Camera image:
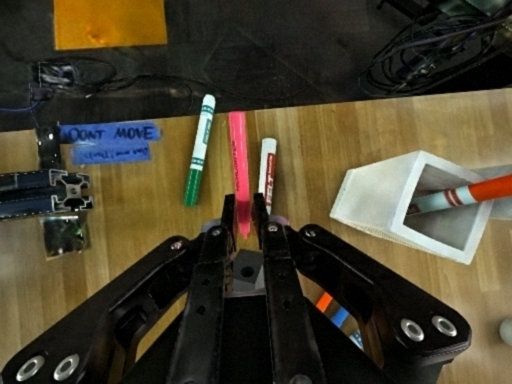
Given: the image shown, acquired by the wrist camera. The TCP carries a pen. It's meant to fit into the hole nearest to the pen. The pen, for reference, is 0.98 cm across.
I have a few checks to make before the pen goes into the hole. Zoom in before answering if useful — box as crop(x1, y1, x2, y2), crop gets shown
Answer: crop(180, 190, 300, 310)
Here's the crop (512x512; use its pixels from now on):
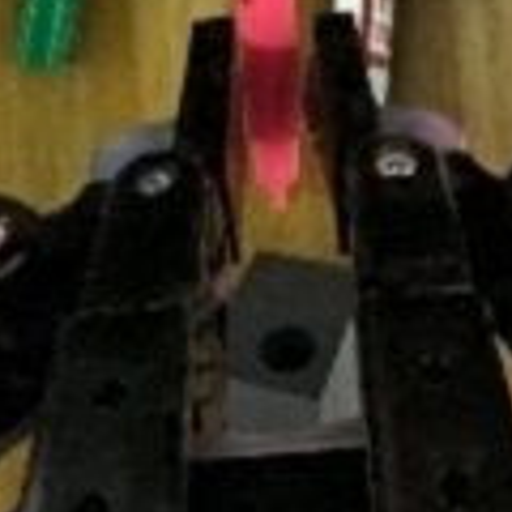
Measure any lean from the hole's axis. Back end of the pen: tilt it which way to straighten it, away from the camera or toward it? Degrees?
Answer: Away from the camera, 8.9°
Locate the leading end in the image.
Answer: [280, 208]
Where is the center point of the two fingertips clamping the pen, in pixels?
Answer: [270, 59]
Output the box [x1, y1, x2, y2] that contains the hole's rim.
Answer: [258, 326, 316, 372]
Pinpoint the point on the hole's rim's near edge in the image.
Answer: [289, 372]
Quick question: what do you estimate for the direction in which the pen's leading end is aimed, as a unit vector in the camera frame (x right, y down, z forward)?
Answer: [0.02, 0.87, 0.49]
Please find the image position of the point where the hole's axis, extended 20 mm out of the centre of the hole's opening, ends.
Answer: [282, 274]
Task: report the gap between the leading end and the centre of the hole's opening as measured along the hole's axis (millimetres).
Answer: 36.3 mm
